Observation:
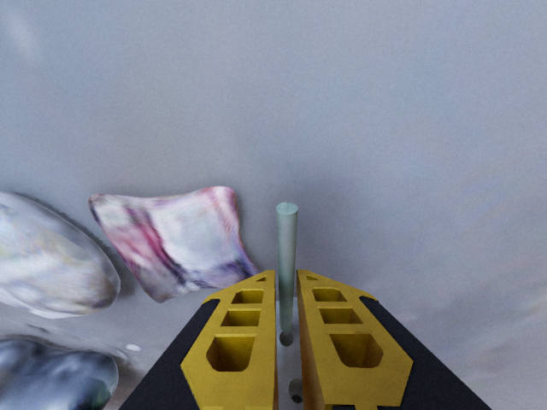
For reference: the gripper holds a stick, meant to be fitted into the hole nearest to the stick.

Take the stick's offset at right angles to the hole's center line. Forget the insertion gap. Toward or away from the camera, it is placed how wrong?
Too far away from the camera

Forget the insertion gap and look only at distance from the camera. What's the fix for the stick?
Move it toward the camera.

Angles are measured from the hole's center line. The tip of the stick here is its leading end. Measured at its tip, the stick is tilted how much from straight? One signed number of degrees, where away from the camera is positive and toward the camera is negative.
+4°

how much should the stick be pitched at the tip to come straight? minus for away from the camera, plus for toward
+4°

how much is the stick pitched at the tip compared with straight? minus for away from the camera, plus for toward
-4°
